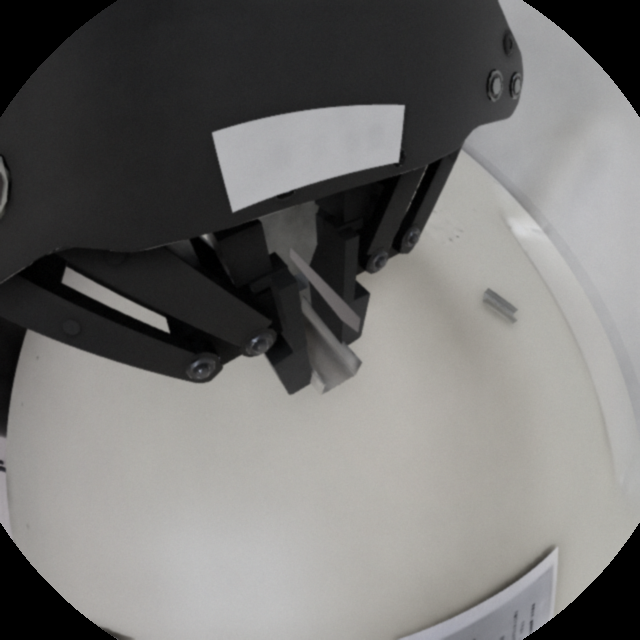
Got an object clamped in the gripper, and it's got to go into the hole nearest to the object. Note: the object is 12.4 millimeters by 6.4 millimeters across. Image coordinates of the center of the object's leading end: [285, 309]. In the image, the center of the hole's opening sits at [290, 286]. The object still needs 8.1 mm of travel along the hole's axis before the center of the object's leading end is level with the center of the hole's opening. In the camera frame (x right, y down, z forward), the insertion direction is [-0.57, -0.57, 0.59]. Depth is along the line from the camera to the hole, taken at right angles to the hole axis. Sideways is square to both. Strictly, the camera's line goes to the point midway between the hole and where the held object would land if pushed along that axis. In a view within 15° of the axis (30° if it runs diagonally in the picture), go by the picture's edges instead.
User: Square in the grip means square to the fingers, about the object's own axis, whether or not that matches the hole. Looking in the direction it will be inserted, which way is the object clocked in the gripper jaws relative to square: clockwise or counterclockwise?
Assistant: Clockwise
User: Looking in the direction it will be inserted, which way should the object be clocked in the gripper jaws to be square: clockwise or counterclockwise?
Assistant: Counterclockwise
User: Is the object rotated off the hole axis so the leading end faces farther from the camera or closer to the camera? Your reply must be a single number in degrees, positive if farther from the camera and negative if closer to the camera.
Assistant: -7
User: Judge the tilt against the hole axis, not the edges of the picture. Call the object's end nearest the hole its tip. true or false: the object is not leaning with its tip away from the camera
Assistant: true
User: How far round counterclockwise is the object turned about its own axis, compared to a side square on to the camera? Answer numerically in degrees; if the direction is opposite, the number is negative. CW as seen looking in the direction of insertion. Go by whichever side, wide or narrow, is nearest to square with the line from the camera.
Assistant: -29
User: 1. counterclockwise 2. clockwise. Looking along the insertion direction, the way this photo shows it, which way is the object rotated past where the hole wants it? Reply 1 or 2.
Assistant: 2
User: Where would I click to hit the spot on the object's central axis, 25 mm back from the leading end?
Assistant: [335, 371]
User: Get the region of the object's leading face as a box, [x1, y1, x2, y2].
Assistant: [267, 295, 304, 323]
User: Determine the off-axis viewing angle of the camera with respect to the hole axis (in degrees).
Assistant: 44°
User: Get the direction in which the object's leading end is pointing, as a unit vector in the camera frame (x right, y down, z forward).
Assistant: [-0.57, -0.66, 0.49]
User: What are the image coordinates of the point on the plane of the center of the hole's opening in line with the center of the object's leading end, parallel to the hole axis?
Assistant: [273, 295]
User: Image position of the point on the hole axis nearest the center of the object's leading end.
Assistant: [303, 298]
